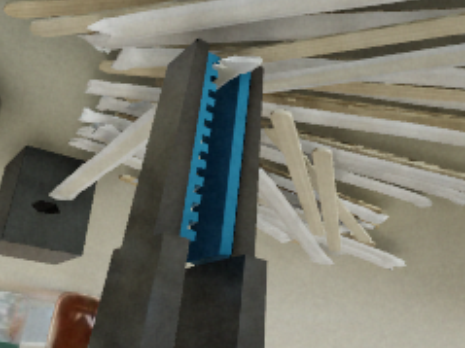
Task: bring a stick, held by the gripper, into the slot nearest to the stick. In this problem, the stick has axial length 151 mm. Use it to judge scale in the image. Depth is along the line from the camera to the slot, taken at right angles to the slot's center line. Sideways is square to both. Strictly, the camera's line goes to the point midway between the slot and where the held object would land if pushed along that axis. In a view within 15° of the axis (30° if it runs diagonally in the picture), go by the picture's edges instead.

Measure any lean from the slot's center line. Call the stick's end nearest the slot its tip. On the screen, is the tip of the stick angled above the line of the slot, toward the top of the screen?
No

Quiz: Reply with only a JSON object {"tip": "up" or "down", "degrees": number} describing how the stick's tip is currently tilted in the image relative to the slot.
{"tip": "down", "degrees": 2.1}

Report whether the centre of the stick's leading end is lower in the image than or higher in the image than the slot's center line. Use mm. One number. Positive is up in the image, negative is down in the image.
1

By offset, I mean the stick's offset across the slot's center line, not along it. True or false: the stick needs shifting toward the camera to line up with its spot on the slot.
True

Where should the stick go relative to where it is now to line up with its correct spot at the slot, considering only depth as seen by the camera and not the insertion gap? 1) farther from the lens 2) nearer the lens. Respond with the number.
2
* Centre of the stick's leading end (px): (59, 197)
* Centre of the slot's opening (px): (46, 207)
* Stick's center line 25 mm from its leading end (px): (77, 183)
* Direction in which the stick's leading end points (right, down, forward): [-0.51, 0.41, 0.75]
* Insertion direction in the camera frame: [-0.53, 0.38, 0.76]
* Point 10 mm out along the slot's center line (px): (53, 203)
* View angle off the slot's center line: 19.4 deg
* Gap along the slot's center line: 1 mm
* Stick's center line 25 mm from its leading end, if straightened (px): (78, 185)
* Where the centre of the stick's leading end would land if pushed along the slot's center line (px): (58, 197)
